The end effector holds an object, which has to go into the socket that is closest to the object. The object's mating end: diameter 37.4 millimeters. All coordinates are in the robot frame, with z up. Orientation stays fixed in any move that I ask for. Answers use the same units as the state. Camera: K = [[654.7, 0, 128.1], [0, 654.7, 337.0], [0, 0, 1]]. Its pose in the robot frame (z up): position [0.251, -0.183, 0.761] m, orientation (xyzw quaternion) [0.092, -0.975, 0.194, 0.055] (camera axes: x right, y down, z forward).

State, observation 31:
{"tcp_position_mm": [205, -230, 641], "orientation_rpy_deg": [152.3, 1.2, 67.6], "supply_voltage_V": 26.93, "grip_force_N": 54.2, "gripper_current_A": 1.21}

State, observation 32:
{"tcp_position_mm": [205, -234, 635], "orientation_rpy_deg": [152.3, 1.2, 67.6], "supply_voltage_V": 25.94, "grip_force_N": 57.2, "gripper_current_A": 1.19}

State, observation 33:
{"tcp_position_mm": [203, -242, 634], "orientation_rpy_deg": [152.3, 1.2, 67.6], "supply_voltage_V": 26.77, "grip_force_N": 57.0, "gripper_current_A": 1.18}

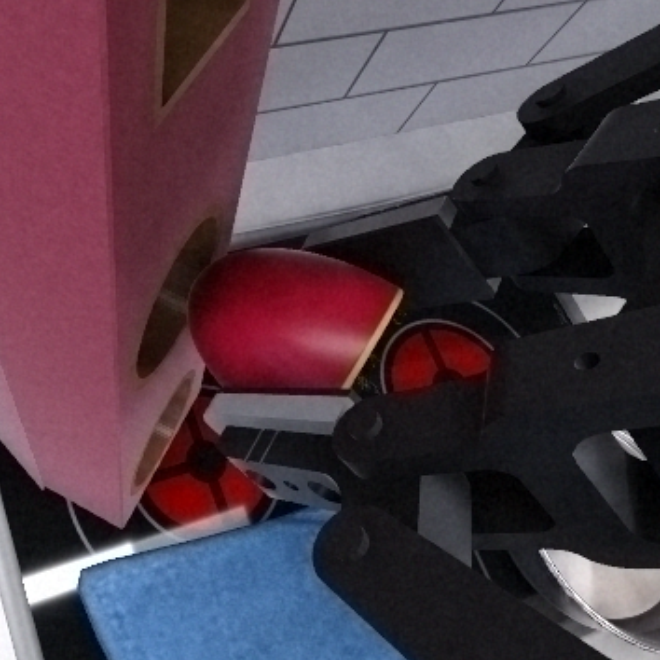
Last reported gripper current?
1.18 A
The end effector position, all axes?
[203, -242, 634]
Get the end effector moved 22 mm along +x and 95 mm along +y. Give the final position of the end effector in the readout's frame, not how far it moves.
[225, -147, 634]
